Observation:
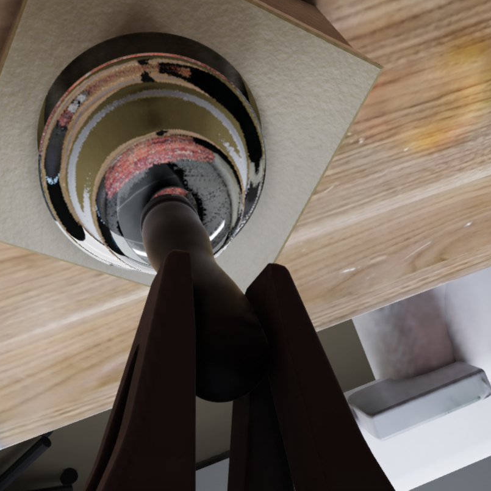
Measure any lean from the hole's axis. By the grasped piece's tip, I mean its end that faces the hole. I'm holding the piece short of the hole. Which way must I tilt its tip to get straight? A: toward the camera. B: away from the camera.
A
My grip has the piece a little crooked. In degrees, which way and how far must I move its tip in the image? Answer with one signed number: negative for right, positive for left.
-3°
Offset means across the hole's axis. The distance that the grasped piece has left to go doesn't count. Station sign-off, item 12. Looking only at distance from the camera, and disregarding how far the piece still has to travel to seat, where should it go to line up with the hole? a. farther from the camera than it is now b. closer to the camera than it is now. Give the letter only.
b
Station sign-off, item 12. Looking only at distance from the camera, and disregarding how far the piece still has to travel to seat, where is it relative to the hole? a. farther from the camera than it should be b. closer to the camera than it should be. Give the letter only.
a
